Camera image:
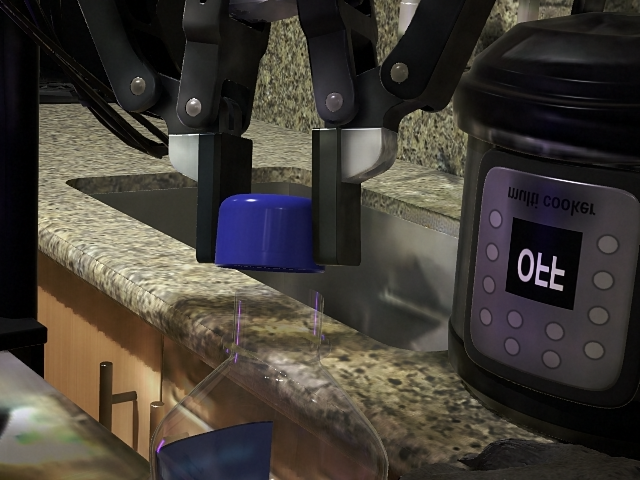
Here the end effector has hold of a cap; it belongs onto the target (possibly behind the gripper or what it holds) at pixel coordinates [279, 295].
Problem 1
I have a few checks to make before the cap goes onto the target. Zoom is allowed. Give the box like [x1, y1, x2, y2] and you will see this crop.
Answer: [180, 150, 370, 340]
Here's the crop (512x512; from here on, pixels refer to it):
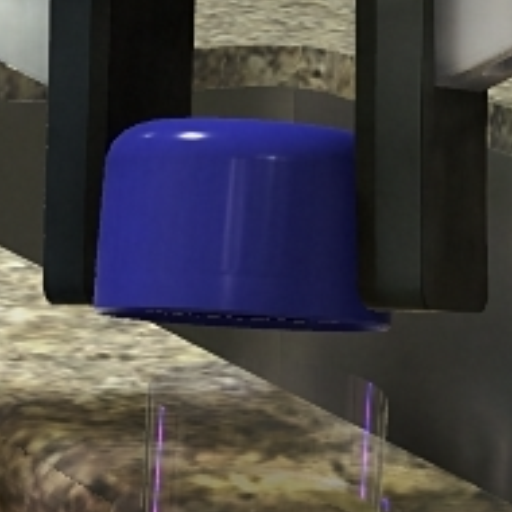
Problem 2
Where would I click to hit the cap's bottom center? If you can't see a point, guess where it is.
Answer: (242, 321)
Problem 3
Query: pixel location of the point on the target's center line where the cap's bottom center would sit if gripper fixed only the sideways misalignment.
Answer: (272, 323)
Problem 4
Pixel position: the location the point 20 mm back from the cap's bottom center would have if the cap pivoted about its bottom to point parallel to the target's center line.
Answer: (252, 135)
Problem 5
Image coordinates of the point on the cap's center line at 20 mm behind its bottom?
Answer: (253, 132)
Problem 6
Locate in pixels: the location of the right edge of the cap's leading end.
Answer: (391, 330)
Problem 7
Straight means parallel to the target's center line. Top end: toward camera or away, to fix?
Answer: toward
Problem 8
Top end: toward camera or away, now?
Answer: away
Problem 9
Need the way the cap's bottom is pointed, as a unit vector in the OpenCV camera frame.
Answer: [-0.05, 1.00, -0.07]
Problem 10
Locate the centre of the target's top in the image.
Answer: (268, 393)
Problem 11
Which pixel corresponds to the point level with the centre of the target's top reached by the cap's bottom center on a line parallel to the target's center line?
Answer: (238, 391)
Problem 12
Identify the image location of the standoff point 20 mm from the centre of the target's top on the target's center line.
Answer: (278, 209)
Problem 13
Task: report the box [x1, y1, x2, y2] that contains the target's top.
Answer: [148, 358, 386, 431]
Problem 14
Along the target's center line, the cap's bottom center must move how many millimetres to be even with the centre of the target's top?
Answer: 7.6 mm
